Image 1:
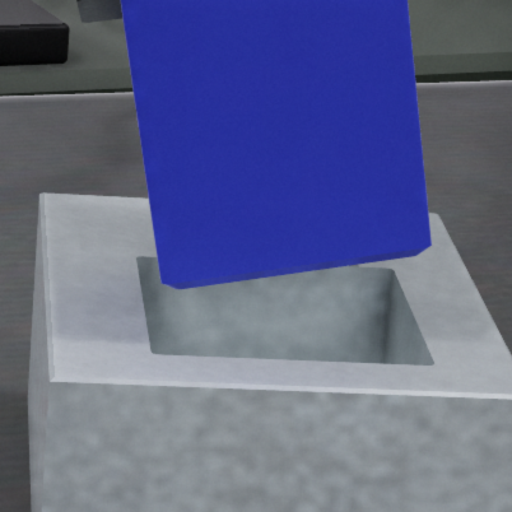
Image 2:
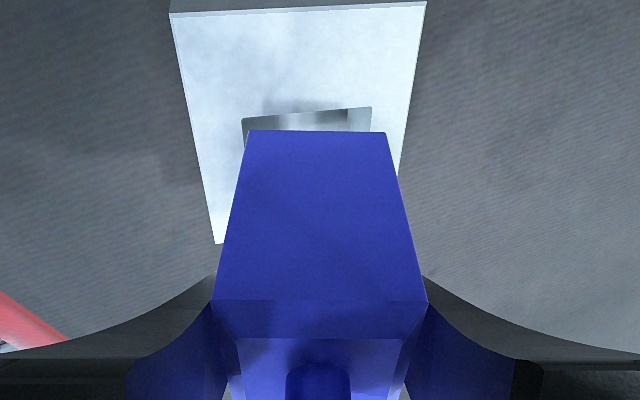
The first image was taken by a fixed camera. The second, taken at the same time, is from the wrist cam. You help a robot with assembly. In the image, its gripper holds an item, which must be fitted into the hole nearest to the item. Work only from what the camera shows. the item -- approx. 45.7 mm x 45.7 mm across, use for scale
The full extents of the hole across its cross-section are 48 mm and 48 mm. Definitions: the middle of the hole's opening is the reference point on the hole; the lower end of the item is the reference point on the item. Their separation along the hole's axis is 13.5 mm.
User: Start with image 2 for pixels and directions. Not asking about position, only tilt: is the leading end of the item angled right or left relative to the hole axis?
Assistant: right
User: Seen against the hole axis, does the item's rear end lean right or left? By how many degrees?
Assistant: left, 11 deg
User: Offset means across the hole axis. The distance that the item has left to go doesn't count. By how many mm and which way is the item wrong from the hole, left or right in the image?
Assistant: 0.8 mm right
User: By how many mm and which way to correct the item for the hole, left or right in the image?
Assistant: 0.8 mm left
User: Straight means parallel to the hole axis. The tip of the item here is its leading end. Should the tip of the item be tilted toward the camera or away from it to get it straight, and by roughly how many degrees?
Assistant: Toward the camera, 3°
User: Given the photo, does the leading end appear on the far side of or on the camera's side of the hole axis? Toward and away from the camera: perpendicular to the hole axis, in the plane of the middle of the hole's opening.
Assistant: camera's side
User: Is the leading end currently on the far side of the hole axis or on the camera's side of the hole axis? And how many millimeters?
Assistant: camera's side, 2.4 mm
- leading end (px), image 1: (285, 231)
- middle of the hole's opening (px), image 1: (279, 308)
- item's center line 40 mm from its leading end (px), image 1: (258, 11)
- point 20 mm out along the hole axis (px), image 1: (289, 201)
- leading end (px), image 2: (316, 182)
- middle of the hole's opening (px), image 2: (308, 166)
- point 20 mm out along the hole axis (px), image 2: (319, 198)
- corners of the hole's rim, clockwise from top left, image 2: (240, 118), (372, 106), (362, 204), (252, 219)
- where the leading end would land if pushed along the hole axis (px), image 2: (308, 161)
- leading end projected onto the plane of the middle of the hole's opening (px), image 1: (278, 303)
